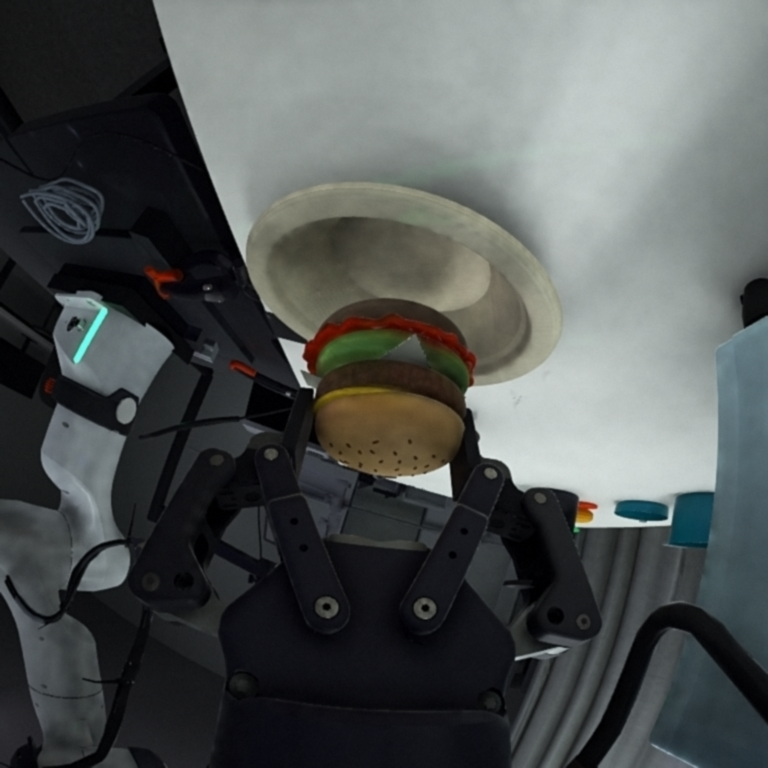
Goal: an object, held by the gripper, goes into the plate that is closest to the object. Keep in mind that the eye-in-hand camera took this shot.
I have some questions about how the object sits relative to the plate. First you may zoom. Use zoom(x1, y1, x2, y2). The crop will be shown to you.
zoom(150, 60, 610, 520)
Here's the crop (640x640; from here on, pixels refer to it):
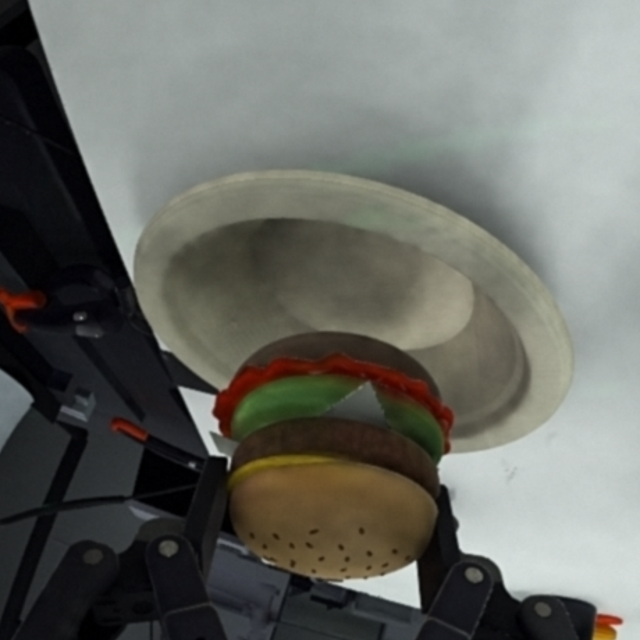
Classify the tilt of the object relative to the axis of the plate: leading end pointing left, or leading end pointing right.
Left
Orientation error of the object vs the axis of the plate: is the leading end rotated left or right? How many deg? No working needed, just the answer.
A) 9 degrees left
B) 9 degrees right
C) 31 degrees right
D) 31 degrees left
A
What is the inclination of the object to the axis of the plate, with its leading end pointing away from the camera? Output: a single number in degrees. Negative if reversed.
11
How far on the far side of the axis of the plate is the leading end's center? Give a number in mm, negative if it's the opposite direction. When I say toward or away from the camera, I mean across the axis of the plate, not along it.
8.1
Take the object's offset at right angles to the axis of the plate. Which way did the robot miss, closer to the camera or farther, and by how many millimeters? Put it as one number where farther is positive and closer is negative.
+8.1 mm
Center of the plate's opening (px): [342, 357]
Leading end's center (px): [336, 396]
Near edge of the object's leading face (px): [355, 329]
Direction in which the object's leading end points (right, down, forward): [0.10, -0.86, 0.50]
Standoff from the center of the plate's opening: 11.5 mm
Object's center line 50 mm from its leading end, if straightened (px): [293, 528]
